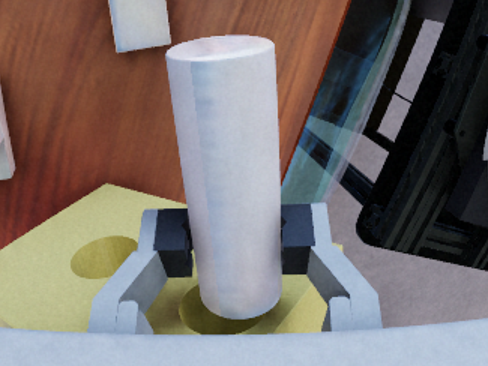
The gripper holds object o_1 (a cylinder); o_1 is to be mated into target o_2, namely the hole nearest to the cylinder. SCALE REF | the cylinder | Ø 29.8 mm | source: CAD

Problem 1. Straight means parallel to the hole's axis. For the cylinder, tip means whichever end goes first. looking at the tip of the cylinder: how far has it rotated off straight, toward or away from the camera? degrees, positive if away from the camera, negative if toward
+2.4°
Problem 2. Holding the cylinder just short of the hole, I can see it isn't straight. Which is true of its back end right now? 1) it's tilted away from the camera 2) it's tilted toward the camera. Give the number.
2
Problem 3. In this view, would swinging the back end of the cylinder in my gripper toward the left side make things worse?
No
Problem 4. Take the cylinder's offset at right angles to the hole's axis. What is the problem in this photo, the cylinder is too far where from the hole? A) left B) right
B
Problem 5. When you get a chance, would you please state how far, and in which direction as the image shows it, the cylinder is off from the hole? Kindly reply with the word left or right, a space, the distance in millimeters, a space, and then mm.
right 7.1 mm
